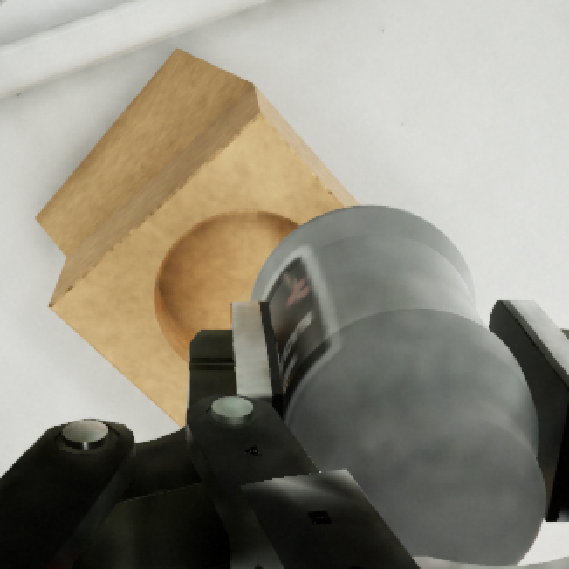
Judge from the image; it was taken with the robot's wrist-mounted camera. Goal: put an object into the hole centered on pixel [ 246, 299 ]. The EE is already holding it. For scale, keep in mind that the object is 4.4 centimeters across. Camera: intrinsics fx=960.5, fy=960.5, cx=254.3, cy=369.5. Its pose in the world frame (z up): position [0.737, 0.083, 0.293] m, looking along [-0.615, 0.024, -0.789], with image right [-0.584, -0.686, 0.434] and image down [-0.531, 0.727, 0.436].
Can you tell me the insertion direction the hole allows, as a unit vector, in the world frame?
[-0.28, -0.27, -0.92]
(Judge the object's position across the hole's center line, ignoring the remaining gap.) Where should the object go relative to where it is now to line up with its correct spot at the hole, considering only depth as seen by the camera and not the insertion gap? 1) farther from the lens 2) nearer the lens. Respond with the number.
1
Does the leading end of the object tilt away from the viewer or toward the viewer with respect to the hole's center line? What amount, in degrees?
0°
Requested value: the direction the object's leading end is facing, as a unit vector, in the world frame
[-0.28, -0.26, -0.92]
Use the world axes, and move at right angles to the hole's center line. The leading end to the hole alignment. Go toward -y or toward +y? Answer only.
+y
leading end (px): (360, 313)
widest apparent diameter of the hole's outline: 185 px
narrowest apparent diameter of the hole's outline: 170 px
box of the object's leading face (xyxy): [248, 203, 472, 412]
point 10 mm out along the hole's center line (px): (248, 315)
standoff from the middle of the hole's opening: 52.9 mm
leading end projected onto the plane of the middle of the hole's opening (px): (329, 227)
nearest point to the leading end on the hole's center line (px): (256, 400)
